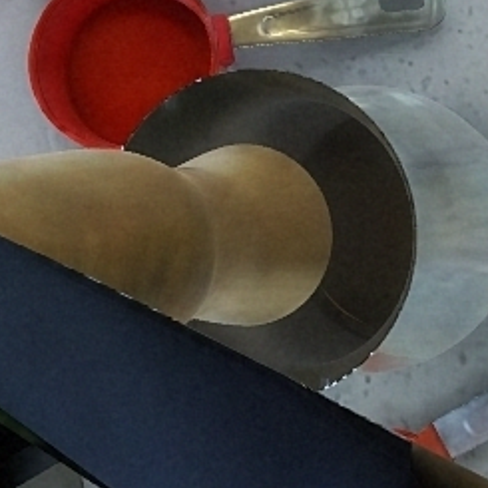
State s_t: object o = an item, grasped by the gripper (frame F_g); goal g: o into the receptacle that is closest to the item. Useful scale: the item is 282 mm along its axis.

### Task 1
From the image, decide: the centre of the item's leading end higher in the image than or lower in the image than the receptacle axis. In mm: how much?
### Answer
0.1 mm higher
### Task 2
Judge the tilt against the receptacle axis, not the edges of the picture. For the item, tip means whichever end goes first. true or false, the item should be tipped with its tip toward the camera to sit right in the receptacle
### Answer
true
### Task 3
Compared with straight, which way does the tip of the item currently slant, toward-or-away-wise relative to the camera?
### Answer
Away from the camera
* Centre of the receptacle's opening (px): (254, 234)
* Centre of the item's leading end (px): (246, 234)
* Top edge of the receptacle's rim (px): (244, 71)
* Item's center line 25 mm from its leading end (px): (214, 239)
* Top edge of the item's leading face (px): (240, 145)
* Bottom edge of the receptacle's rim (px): (265, 400)
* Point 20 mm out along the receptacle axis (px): (227, 235)
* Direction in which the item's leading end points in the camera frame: [0.30, 0.06, 0.95]
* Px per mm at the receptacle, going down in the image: 4.2
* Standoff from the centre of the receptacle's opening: 5.7 mm
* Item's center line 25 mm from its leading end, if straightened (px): (211, 236)
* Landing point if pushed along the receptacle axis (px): (254, 233)
